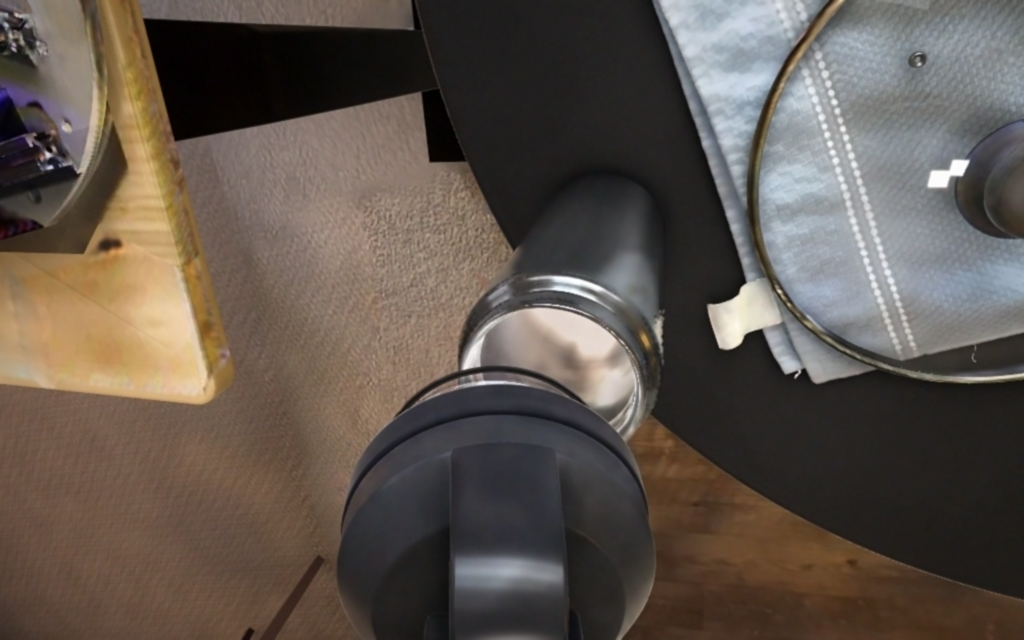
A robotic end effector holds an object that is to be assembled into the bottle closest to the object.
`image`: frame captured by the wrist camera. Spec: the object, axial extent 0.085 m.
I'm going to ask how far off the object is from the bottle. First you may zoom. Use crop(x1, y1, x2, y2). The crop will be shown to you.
crop(250, 120, 770, 640)
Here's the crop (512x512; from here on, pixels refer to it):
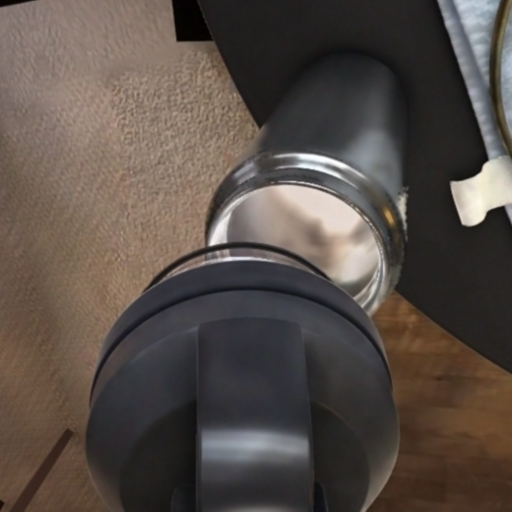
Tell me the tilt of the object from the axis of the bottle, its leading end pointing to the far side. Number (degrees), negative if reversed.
6
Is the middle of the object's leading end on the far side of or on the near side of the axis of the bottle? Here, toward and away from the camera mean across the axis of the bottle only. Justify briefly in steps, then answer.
Leading end at (240, 338), bottle at (293, 267)
Gap along the axis ≈ 59.1 mm
Pushed straight in, it lands at (277, 247)
Its miss has a component of 13.3 px to the near side
Scale that way ≈ 2.19 px/mm
Offset = 13.3 / 2.19 = 6.1 mm
Final answer: near side
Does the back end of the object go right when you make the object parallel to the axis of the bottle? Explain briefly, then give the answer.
Leading end at (240, 338)
50 mm back along its center line: (245, 467)
If it were straight, that would be at (188, 468)
The difference has a component of 53.4 px right
At about 4.33 px/mm, that's 53.4 / 4.33 = 12.3 mm
Its back end leans asin(12.3 / 50) = 14° that way, so its leading end points left
Final answer: no
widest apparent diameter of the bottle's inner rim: 177 px
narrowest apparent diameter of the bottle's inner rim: 150 px
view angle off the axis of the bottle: 32°
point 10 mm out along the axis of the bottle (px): (289, 280)
